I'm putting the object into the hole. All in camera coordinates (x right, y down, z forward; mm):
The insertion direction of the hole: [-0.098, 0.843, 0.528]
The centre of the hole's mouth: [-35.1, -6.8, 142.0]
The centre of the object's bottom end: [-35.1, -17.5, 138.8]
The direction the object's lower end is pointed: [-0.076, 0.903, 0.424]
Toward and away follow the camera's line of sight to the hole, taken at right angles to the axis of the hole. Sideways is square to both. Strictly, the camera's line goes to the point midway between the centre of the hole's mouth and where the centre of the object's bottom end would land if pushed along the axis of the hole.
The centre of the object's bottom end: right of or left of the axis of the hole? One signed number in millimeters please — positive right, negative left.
-0.4
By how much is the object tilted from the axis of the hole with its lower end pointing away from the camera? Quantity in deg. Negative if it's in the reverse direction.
-7
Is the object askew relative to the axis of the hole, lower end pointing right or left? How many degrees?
0 degrees
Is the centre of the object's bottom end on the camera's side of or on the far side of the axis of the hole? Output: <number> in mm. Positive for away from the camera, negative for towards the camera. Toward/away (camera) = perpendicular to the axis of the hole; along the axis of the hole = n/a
3.2
